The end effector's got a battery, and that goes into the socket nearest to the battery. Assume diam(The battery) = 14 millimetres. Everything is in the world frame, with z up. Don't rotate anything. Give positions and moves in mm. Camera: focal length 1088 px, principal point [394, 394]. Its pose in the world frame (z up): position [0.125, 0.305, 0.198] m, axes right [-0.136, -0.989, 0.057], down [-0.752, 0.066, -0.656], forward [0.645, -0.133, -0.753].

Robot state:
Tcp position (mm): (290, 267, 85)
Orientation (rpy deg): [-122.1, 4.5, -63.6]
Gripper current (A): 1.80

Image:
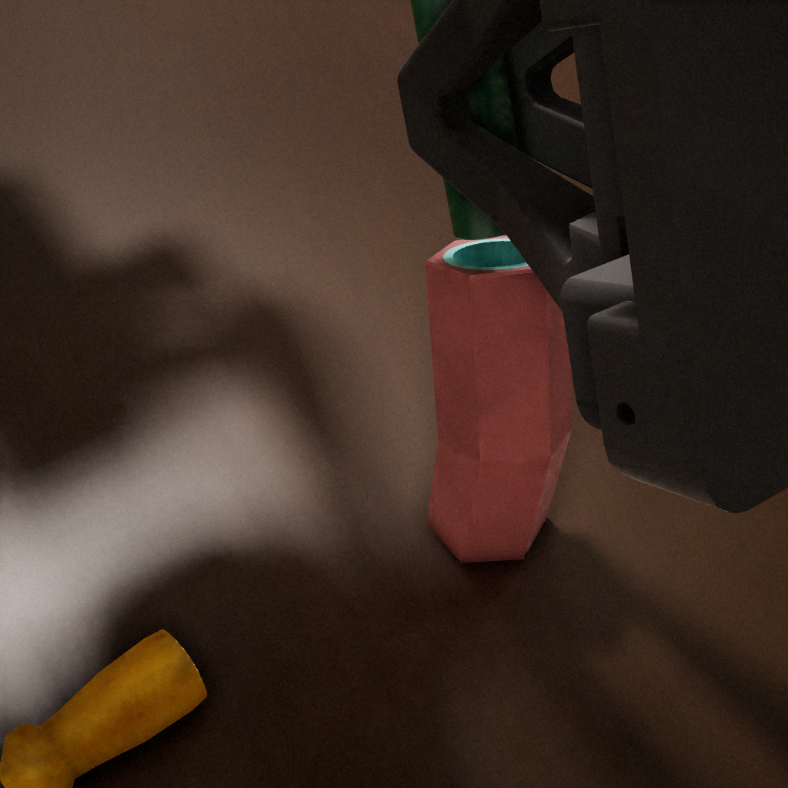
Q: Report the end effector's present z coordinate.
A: 85 mm
